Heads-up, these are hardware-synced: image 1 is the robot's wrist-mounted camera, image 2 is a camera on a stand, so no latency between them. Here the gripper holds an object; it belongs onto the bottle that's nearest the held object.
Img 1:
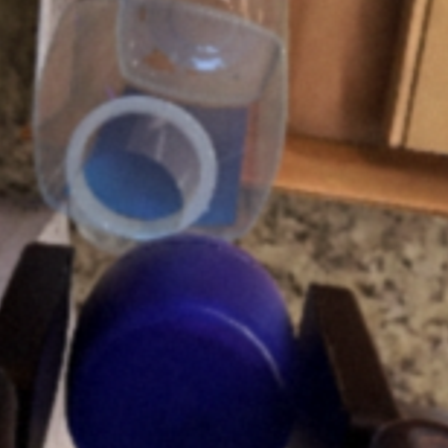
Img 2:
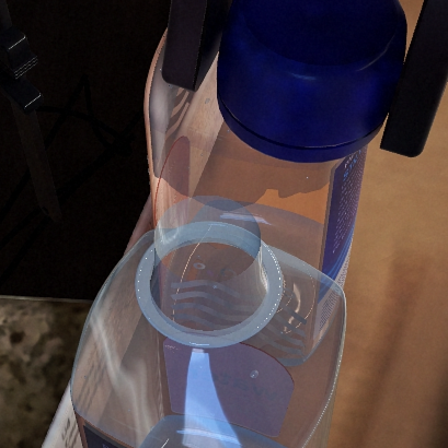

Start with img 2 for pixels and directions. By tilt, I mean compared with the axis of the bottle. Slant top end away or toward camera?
toward
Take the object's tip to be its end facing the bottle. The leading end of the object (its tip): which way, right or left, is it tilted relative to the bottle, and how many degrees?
Left, 5.0°
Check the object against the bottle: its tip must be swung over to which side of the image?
Right
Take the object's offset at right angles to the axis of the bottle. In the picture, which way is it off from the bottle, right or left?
right
